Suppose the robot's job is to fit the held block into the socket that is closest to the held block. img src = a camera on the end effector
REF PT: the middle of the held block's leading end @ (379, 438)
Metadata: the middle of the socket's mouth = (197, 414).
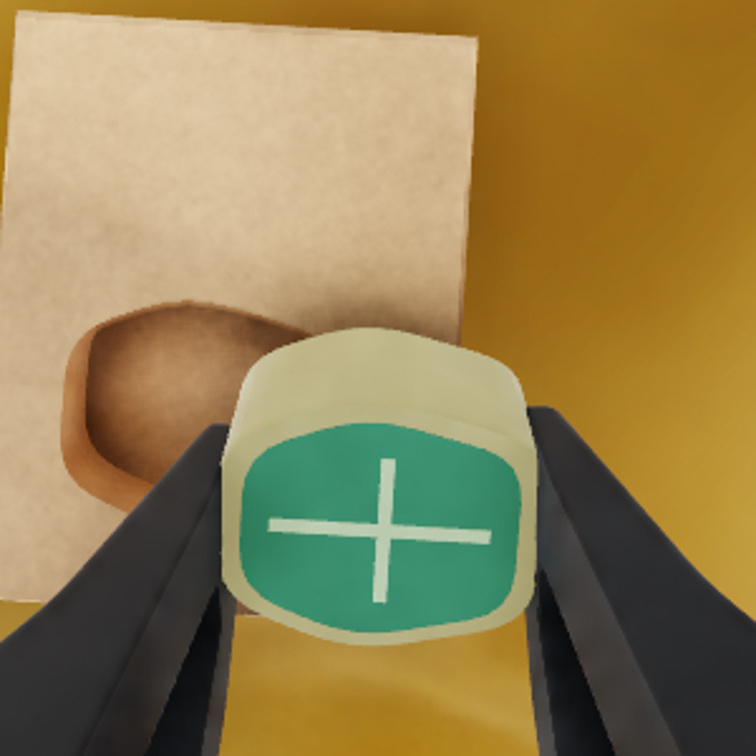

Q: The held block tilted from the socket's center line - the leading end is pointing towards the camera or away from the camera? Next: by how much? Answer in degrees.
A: 11° towards
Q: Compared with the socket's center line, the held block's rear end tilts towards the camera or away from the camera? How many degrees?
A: 11° away
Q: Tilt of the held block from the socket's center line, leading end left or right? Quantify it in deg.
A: 3° left
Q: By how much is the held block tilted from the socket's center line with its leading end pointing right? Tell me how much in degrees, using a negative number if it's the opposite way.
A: -3
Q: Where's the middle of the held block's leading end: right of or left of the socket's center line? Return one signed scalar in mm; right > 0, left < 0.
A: 19.8
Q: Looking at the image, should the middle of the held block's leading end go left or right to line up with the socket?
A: Left
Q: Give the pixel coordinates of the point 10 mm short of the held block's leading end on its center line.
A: (379, 492)
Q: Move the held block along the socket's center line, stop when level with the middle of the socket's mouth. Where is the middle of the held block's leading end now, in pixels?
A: (379, 417)
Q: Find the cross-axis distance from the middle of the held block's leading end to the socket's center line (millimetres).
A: 20.5
